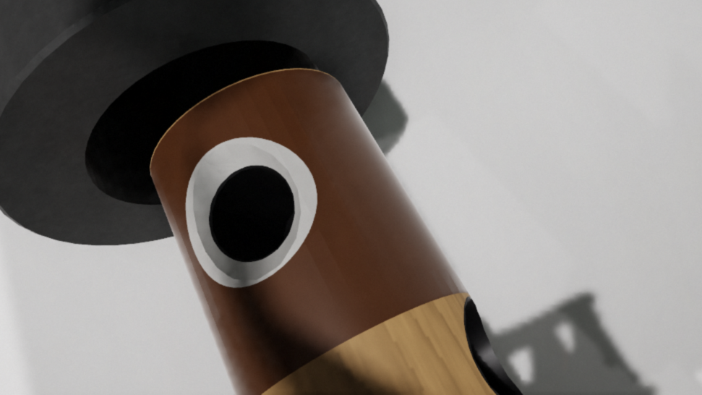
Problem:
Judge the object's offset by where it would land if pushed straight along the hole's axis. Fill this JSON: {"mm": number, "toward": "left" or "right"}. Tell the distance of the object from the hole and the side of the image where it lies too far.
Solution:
{"mm": 5, "toward": "right"}

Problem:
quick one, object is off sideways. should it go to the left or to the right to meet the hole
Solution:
to the left

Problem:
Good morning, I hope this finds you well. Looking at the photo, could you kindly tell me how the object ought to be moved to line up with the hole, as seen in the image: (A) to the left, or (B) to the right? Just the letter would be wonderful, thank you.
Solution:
A

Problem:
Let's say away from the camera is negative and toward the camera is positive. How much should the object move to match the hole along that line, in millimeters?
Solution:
+2 mm

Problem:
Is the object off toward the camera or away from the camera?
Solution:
away from the camera

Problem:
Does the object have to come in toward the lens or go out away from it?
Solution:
in
